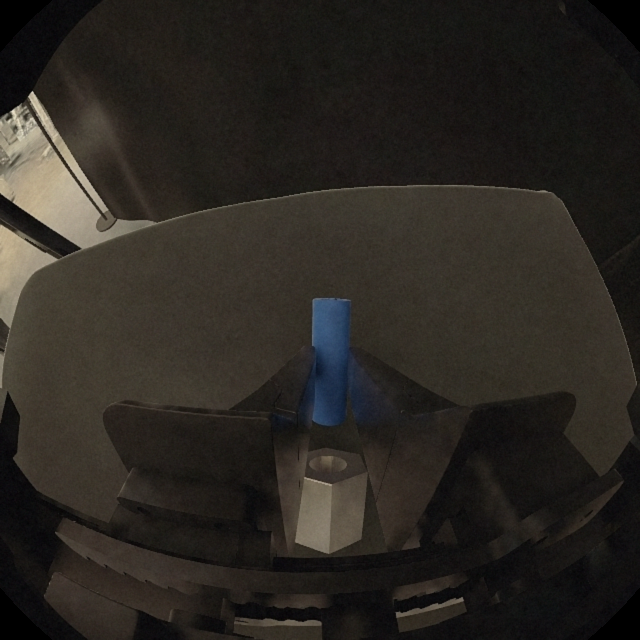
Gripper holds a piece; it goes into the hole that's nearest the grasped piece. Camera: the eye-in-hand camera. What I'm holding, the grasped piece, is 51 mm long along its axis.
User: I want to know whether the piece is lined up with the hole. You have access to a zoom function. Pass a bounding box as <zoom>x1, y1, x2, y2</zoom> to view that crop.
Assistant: <zoom>190, 290, 430, 530</zoom>
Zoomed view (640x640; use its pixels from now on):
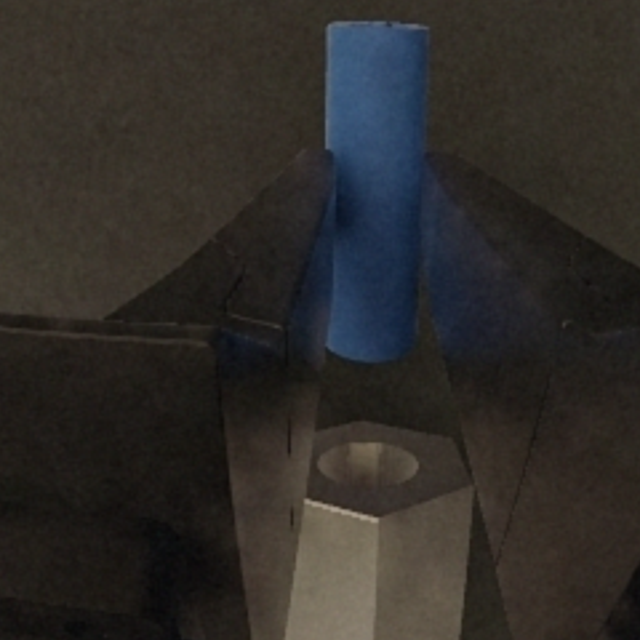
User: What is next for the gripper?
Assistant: Tilt the piece's tail end 9° away from the viewer, pivoting on its leading end. Then push it straight in.
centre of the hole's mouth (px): x=368, y=463
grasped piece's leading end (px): x=370, y=346
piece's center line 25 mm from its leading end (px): x=375, y=197
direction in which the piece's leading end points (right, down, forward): [-0.02, 0.99, 0.15]
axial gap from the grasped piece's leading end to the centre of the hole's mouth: 21 mm
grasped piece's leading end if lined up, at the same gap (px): x=371, y=347
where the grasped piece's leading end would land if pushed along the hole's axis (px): x=367, y=461
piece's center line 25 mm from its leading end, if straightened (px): x=373, y=191
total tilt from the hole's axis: 9°
